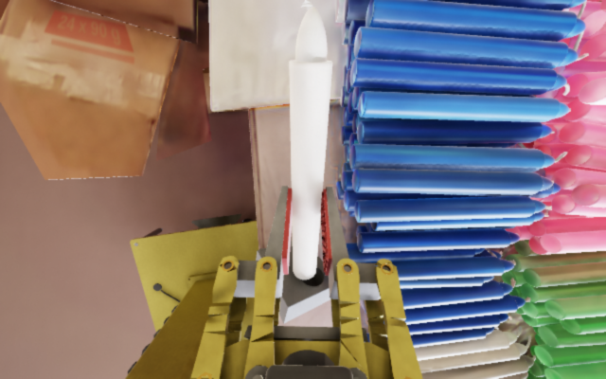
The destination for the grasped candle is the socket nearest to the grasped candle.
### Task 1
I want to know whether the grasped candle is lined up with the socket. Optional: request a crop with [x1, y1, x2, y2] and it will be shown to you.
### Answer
[260, 180, 390, 310]
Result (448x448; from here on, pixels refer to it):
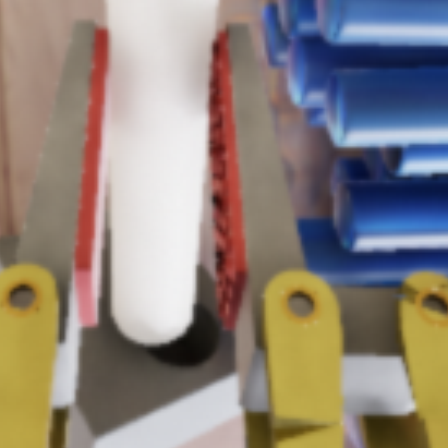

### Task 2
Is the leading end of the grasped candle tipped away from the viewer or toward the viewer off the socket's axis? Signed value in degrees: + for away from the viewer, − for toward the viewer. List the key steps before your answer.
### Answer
Leading end at x=152, y=309
50 mm back along its center line: x=156, y=187
If it were straight, that would be at x=191, y=178
The difference has a component of 16.5 px toward the viewer
At about 2.49 px/mm, that's 16.5 / 2.49 = 6.6 mm
Its rear end leans asin(6.6 / 50) = 8° that way, so its leading end points away from the viewer
Answer: 8

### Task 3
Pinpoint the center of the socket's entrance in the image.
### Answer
x=176, y=327

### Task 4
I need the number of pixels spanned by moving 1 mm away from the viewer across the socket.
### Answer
2.7

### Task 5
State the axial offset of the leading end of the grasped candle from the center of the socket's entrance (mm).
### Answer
5.5

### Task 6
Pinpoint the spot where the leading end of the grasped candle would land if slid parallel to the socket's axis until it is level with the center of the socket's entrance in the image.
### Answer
x=148, y=322

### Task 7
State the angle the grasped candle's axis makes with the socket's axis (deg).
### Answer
12
